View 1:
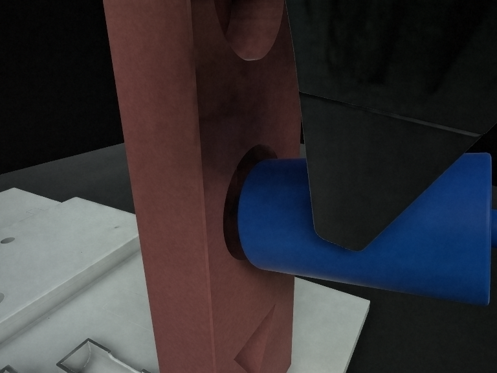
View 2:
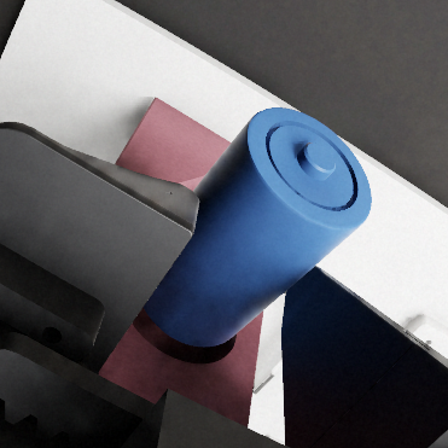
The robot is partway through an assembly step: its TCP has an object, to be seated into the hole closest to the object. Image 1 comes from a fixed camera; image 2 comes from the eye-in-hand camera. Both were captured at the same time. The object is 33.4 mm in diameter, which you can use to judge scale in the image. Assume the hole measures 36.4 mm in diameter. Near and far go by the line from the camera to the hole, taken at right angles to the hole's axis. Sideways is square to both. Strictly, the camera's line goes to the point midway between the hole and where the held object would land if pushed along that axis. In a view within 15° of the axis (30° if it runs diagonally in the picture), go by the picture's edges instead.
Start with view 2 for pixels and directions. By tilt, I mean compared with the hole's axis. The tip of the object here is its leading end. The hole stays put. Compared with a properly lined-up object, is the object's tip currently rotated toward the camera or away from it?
The tip is rotated 10° away from the camera.
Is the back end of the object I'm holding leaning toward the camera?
Yes.
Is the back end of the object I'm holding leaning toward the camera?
Yes.
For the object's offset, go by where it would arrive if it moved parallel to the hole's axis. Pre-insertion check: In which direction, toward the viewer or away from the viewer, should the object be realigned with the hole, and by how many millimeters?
Toward the viewer, 2.8 mm
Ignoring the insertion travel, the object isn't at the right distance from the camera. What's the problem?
It's too far from the camera.
